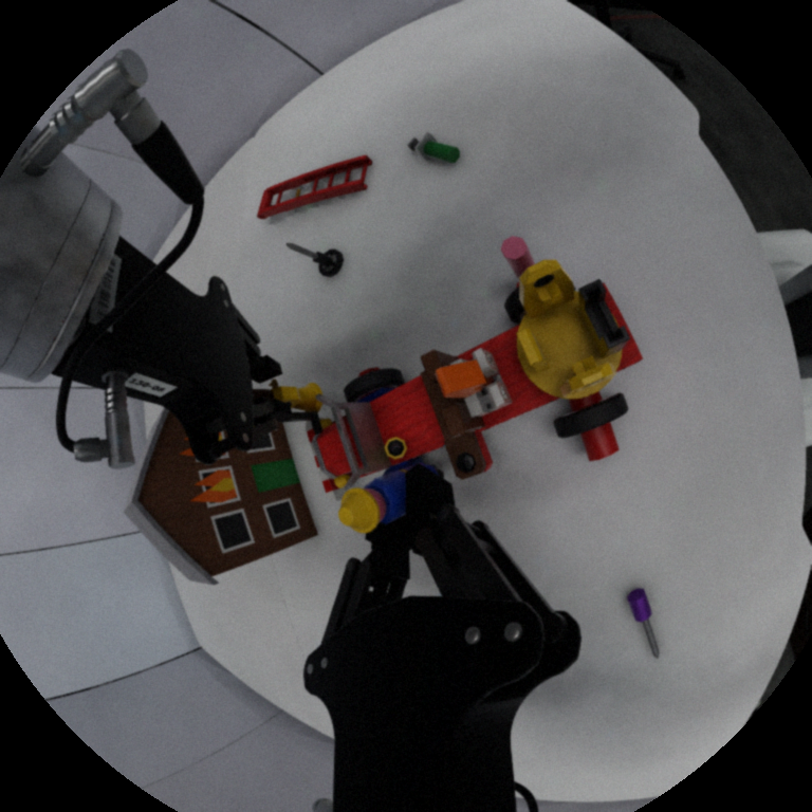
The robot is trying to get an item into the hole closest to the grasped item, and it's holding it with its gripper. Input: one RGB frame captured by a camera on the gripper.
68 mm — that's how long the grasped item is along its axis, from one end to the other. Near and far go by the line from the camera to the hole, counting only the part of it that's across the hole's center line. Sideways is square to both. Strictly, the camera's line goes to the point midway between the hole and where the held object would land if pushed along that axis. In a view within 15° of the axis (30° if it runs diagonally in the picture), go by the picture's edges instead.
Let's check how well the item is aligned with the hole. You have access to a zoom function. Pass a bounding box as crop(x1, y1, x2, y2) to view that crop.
crop(400, 400, 510, 510)
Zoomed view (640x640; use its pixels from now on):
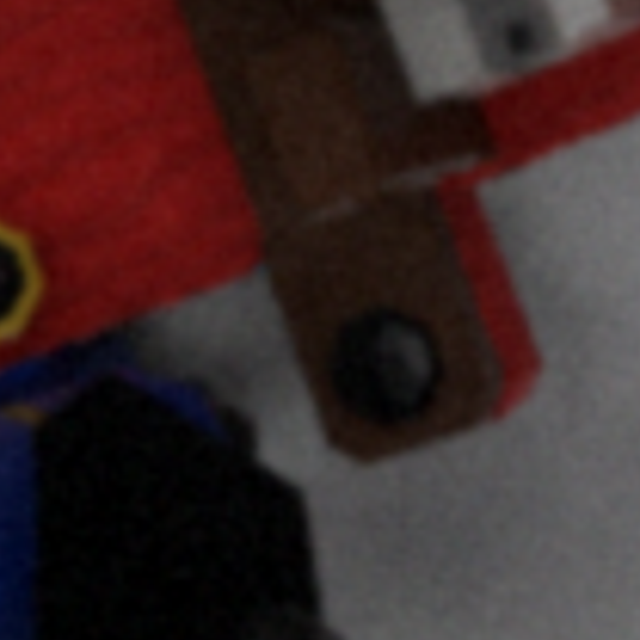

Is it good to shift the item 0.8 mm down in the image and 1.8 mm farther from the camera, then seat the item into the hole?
Yes. It's already straight, so go ahead.
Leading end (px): (235, 435)
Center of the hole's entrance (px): (384, 368)
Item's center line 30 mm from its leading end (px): (50, 521)
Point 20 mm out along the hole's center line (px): (311, 406)
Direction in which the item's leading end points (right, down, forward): [0.52, -0.01, 0.86]
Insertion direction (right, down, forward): [0.51, -0.02, 0.86]
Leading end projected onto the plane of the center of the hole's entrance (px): (395, 353)
